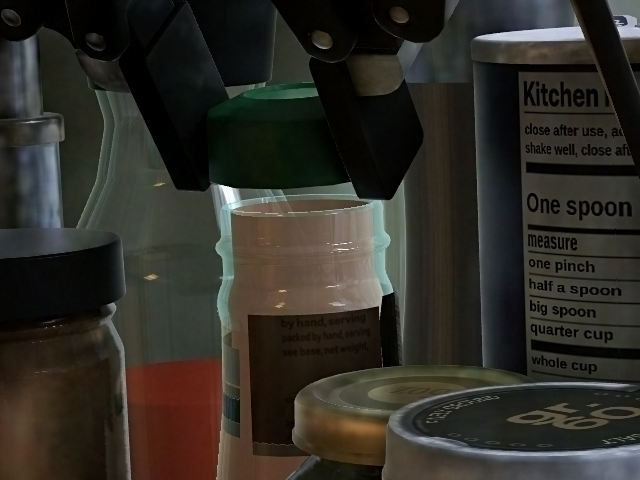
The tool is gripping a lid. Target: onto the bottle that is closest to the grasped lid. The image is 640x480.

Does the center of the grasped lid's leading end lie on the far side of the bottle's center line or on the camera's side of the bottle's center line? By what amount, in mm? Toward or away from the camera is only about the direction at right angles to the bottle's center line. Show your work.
Bottom at (303, 171), bottle at (301, 203)
Gap along the axis ≈ 6.7 mm
Pushed straight on, it lands at (304, 201)
Its miss has a component of 1.0 px away from the camera
Scale that way ≈ 0.54 px/mm
Offset = 1.0 / 0.54 = 1.9 mm
So: 1.9 mm to the far side
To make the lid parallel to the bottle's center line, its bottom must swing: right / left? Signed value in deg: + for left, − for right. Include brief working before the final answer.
Bottom at (303, 171)
10 mm back along its center line: (299, 125)
If it were straight, that would be at (301, 124)
The difference has a component of 1.7 px left
At about 4.67 px/mm, that's 1.7 / 4.67 = 0.4 mm
Its rear end leans asin(0.4 / 10) = 2° that way, so its bottom points right
So: 2
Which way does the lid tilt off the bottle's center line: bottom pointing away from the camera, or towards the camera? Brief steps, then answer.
If it were straight, the lid would be seen about 84° from end-on
It's seen about 80° from end-on
Its rear end leans 84 - 80 = 4° towards the camera, so its bottom points away from the camera
So: away
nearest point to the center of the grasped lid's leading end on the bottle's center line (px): (299, 172)
